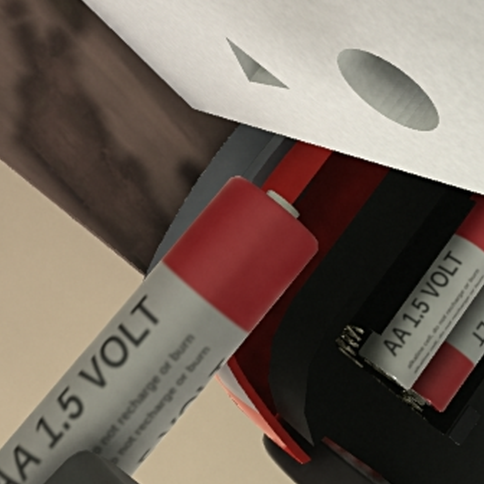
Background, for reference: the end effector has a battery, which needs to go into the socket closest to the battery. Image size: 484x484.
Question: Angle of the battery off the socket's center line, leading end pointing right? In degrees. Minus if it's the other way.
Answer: 3
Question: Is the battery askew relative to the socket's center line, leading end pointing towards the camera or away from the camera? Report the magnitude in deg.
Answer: 3 degrees towards
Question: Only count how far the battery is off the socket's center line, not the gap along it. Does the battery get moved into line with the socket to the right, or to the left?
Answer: right
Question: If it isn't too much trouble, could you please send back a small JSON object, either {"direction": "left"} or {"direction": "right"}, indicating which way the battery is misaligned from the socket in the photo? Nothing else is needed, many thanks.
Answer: {"direction": "left"}
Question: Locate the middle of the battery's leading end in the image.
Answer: (284, 202)
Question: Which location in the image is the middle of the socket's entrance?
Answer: (386, 91)
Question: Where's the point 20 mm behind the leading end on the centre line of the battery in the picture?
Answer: (179, 327)
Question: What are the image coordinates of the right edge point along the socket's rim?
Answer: (435, 128)
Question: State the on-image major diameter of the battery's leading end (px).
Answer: 107
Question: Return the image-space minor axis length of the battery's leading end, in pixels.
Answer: 13
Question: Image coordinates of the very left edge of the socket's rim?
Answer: (338, 54)
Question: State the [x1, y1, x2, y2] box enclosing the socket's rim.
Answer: [337, 48, 438, 130]
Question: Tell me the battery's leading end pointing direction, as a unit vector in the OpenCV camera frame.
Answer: [0.64, -0.76, 0.09]
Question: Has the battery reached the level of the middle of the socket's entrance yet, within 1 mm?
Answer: no
